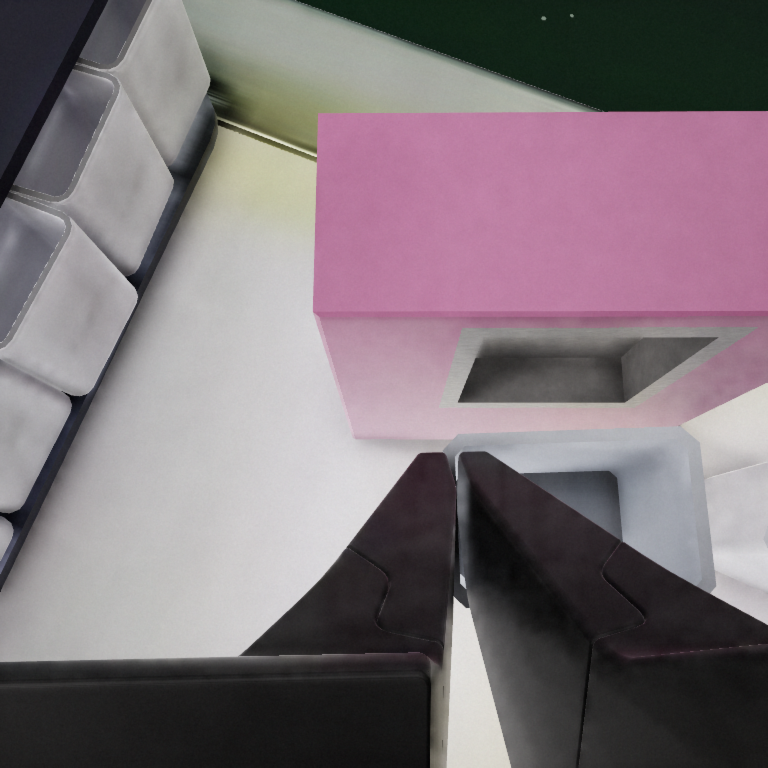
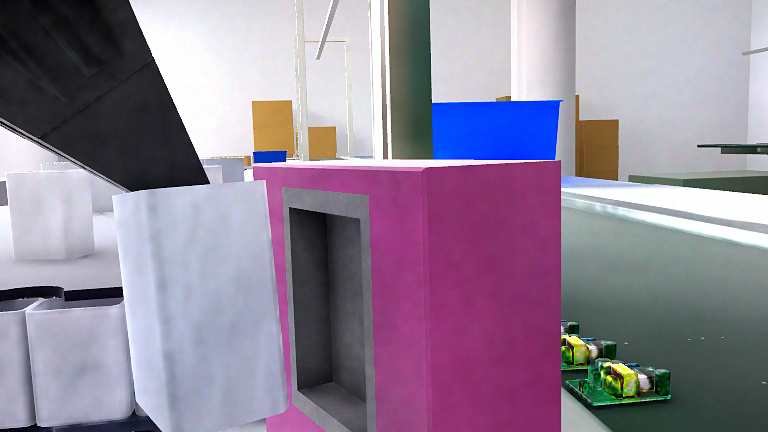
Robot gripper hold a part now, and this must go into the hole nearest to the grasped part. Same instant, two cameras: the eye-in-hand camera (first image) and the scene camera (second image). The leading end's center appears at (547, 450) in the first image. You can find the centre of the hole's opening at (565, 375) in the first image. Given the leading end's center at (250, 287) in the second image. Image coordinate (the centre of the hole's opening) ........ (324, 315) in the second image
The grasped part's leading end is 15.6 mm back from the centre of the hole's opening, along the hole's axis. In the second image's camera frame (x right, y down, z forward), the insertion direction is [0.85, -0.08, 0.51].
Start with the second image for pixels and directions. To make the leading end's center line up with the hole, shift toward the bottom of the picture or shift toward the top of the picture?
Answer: Down
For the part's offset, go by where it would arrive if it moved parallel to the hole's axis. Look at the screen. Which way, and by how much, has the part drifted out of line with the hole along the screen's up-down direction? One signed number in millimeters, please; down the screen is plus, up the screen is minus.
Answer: -9.0 mm
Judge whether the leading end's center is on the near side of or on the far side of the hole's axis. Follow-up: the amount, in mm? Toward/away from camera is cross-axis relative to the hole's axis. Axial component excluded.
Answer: Far side, 3.8 mm
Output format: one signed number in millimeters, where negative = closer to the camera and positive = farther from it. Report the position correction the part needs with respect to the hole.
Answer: -3.8
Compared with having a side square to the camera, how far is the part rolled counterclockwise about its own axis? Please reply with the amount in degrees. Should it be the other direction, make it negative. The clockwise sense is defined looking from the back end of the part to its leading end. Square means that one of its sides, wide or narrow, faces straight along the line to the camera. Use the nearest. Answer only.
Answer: -9
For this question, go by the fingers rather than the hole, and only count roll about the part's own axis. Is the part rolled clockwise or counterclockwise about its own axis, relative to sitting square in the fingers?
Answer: Counterclockwise
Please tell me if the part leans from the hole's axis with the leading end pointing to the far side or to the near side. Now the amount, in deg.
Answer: Far side, 1°
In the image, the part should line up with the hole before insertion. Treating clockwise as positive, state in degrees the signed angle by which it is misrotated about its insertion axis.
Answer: -5°
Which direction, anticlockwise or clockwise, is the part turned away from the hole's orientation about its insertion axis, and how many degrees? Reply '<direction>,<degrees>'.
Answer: anticlockwise,5
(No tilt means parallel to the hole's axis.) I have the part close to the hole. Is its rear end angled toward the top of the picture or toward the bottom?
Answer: Bottom
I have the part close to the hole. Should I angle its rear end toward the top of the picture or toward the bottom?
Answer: Top
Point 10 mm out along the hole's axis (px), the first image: (568, 427)
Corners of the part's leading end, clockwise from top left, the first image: (447, 434), (691, 425), (618, 462), (449, 467)
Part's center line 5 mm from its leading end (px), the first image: (549, 479)
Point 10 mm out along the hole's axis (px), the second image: (284, 322)
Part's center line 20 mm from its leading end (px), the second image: (160, 303)
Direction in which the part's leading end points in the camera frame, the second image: [0.84, -0.11, 0.53]
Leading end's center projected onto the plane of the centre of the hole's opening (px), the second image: (312, 278)
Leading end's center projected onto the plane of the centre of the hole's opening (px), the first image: (542, 364)
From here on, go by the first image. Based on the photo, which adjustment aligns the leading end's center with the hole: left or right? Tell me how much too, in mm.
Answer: Right, 4.0 mm
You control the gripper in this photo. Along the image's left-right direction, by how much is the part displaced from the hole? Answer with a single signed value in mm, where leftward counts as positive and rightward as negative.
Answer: +4.0 mm
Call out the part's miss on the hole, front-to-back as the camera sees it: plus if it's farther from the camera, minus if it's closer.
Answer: -8.9 mm
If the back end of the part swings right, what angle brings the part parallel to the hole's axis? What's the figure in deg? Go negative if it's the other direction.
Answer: -1
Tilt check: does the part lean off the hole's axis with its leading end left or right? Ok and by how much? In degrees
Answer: Left, 1°
